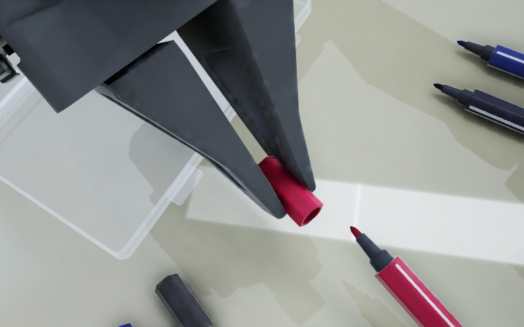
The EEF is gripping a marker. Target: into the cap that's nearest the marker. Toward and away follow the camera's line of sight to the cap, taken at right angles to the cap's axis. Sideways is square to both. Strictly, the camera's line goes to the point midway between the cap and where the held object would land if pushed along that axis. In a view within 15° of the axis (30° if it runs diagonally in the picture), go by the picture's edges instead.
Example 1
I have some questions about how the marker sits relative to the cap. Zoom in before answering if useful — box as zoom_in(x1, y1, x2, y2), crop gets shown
zoom_in(290, 180, 430, 320)
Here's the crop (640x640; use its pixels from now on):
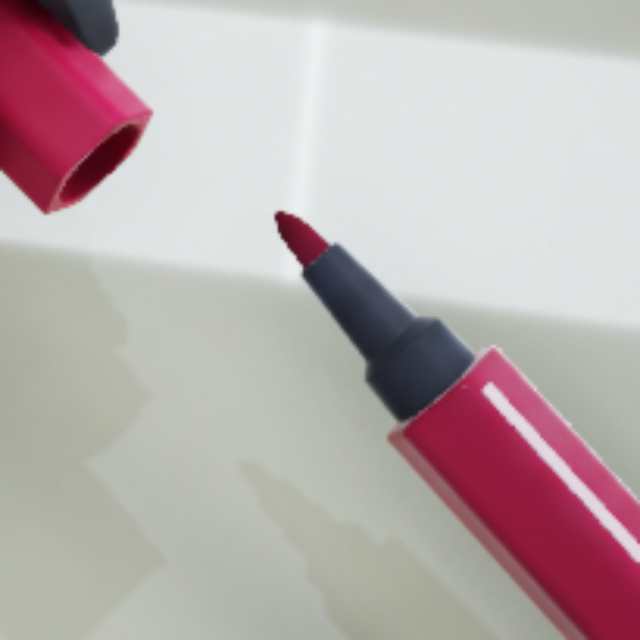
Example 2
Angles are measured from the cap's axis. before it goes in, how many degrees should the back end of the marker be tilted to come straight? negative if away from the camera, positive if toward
+11°
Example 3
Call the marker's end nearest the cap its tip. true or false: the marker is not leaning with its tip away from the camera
true
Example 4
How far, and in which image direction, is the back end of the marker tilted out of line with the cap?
3° to the left
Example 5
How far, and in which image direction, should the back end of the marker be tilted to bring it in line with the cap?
3° to the right
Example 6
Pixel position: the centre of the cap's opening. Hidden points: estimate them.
(99, 163)
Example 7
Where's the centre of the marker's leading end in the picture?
(276, 211)
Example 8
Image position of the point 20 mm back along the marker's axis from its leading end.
(462, 416)
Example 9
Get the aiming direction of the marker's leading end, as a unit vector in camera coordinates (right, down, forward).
[-0.65, -0.73, 0.19]
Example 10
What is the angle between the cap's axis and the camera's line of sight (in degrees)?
76
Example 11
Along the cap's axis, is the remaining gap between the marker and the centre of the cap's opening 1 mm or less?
No
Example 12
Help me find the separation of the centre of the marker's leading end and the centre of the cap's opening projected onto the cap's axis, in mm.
11.6
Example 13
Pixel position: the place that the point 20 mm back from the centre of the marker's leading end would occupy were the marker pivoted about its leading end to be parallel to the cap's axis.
(474, 407)
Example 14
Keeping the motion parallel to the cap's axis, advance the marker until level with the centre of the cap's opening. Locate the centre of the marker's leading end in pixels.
(168, 105)
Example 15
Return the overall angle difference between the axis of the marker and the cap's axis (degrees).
11
